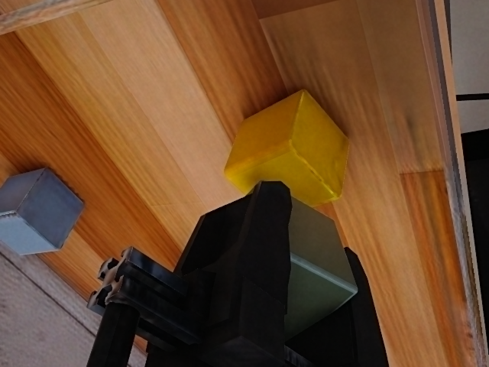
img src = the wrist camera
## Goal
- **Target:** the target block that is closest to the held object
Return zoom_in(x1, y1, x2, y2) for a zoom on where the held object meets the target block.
zoom_in(150, 80, 380, 310)
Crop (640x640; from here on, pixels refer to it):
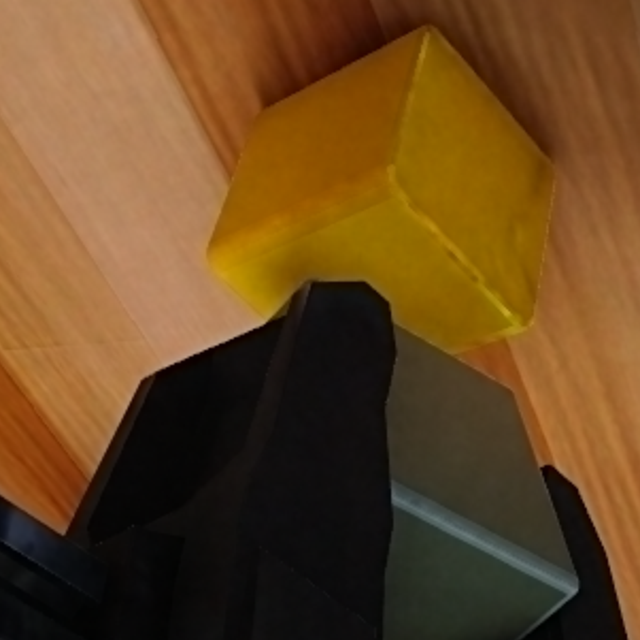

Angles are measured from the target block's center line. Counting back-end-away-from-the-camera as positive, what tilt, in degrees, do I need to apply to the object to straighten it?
16 degrees

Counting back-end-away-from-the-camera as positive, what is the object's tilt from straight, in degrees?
-16 degrees

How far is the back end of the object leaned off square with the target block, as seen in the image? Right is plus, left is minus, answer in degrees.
16°

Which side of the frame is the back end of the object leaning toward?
Right

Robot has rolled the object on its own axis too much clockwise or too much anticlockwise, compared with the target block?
anticlockwise

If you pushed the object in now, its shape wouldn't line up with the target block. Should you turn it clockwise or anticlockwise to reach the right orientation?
Turn it clockwise.

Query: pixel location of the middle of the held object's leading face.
(332, 416)

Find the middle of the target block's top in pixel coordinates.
(364, 300)

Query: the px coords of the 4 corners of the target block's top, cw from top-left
(200, 266), (389, 181), (533, 334), (343, 398)

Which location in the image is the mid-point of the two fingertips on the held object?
(377, 431)

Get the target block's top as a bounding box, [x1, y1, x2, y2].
[200, 181, 533, 398]

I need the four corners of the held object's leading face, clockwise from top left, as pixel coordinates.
(308, 265), (517, 387), (353, 547), (149, 446)

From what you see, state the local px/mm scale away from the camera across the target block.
5.4

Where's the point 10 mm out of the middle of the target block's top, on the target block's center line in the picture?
(347, 364)

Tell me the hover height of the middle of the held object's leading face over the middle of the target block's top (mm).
18.0 mm

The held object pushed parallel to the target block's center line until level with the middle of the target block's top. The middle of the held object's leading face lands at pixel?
(364, 297)
